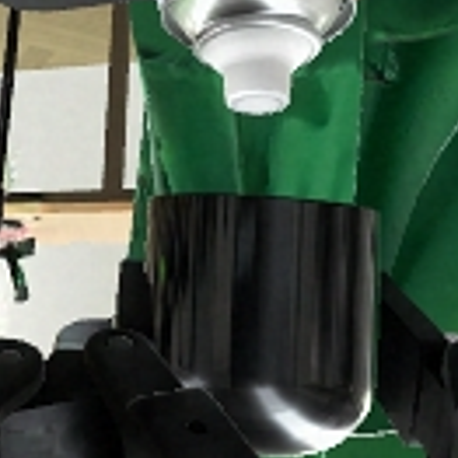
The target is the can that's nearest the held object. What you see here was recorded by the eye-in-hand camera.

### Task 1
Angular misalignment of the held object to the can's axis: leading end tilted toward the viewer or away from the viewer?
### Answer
Toward
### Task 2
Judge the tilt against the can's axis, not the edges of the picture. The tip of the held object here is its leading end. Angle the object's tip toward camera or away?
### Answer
away
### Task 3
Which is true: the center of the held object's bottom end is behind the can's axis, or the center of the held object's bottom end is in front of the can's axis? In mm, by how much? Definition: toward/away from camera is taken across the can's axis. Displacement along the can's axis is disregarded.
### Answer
Can't tell exactly from this view: probably between 10.0 mm in front and 2.0 mm behind. I'd look again from closer, or from another side.
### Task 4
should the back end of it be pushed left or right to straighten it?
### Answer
right
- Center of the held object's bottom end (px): (260, 206)
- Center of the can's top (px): (257, 104)
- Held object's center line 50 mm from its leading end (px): (251, 430)
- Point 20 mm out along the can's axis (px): (258, 183)
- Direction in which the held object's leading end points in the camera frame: [0.08, -0.98, 0.19]
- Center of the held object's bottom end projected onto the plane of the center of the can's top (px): (258, 104)
